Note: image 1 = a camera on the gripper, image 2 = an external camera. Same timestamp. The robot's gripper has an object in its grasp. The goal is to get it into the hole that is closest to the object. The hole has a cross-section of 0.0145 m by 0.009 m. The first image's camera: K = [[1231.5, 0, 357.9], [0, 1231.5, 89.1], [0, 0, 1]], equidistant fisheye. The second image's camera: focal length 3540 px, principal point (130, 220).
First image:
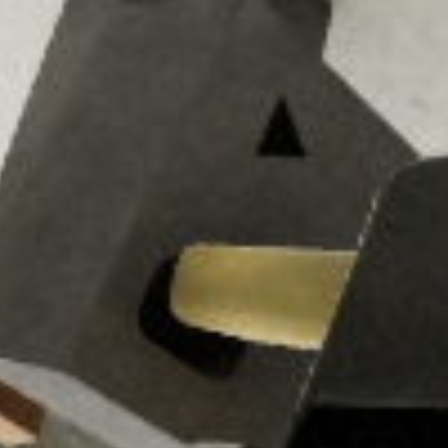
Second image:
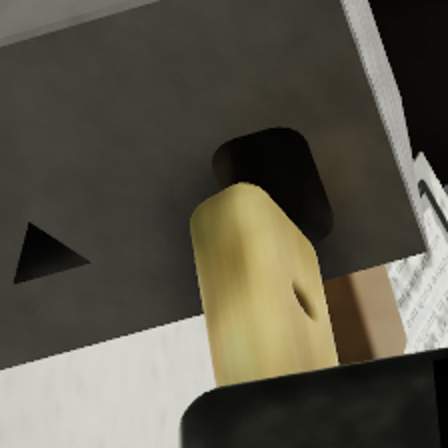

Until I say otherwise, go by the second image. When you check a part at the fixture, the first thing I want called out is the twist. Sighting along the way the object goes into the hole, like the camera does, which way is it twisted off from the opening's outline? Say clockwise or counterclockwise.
counterclockwise
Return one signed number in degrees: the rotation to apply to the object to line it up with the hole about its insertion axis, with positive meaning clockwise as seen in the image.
16
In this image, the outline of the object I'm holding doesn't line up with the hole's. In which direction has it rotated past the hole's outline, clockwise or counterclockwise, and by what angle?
Counterclockwise, 16°.
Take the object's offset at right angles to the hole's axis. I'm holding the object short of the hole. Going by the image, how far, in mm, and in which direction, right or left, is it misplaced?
2.5 mm, left
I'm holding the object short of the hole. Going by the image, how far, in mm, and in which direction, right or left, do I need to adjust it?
2.5 mm, right
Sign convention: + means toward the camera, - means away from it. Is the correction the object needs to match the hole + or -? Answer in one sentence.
The correction is +.
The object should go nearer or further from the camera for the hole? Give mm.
Nearer, 1.7 mm.
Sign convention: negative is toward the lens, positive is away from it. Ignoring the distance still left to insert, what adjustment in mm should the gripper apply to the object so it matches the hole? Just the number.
-1.7
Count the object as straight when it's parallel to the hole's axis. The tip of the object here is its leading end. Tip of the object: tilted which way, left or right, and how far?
2° to the left
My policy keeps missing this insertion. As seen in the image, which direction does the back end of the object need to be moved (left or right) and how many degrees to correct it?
Left, 2 degrees
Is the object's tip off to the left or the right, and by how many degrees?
The left, 2°
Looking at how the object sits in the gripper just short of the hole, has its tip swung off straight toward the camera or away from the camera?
Its tip has swung 3° toward the camera.
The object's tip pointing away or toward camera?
toward
